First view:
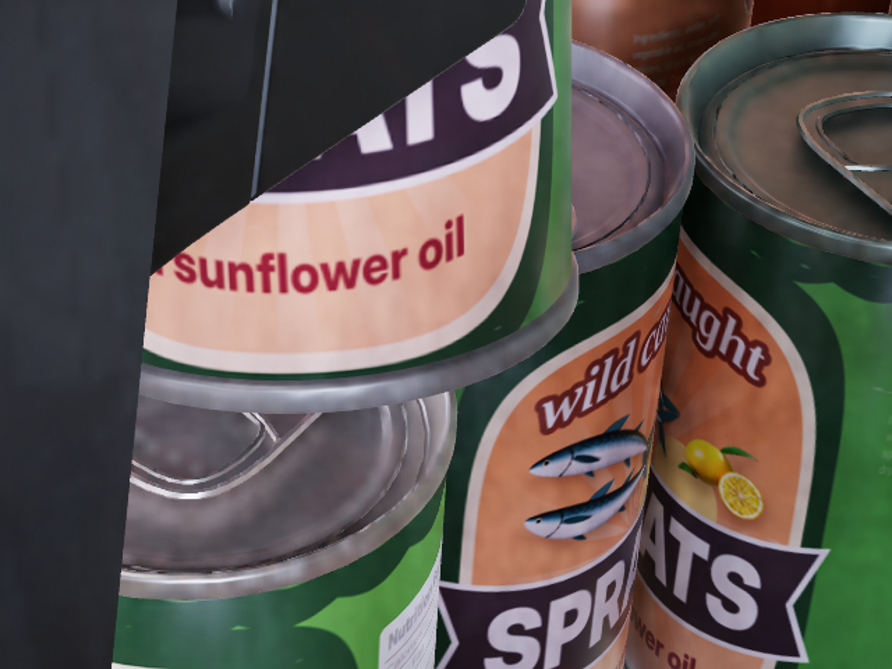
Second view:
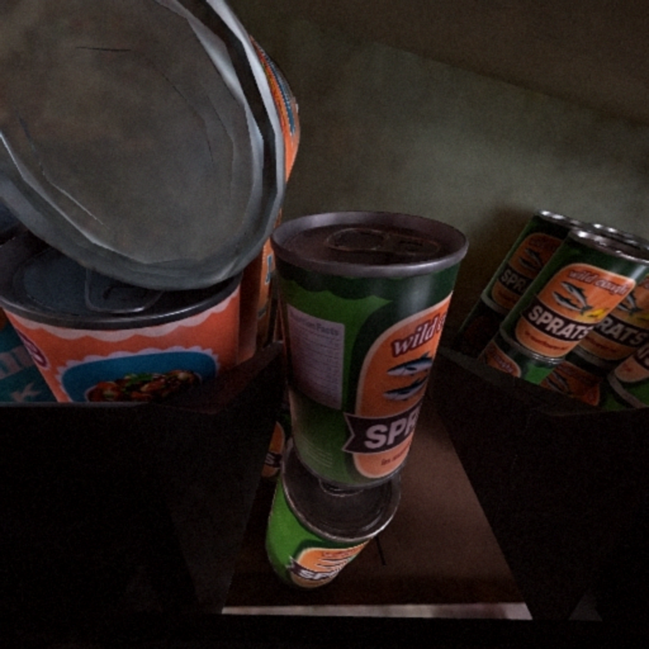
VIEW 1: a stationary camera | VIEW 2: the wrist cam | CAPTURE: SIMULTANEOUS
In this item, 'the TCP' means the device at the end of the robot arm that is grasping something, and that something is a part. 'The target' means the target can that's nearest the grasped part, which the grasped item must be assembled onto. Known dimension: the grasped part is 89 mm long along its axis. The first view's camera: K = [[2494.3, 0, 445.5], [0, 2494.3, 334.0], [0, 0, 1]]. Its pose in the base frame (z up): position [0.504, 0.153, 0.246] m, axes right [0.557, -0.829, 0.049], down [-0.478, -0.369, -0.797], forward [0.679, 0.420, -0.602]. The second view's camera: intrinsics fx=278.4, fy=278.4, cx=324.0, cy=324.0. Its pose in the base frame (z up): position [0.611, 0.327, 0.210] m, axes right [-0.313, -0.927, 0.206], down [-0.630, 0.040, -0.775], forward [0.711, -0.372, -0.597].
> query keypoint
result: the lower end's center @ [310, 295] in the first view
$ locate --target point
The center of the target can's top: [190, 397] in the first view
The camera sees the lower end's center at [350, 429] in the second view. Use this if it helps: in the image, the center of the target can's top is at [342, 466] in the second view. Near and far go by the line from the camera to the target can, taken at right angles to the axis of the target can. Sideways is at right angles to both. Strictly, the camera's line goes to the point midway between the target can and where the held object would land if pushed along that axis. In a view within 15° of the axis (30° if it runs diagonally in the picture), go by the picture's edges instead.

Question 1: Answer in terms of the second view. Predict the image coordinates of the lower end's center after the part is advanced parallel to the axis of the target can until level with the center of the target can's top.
[345, 439]
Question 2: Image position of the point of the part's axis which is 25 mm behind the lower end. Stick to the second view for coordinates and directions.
[353, 390]
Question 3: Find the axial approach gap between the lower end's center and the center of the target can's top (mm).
8.8
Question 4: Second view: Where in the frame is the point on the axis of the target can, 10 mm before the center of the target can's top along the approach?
[348, 454]
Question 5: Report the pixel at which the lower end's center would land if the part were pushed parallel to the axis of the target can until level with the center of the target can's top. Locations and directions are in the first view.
[309, 365]
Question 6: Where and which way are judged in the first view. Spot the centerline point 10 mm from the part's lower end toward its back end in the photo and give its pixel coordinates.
[306, 202]
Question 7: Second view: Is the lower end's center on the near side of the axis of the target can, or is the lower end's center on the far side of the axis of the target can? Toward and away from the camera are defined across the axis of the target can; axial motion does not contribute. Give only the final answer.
Far side
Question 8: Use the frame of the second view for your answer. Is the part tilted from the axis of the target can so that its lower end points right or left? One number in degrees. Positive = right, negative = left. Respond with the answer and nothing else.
13
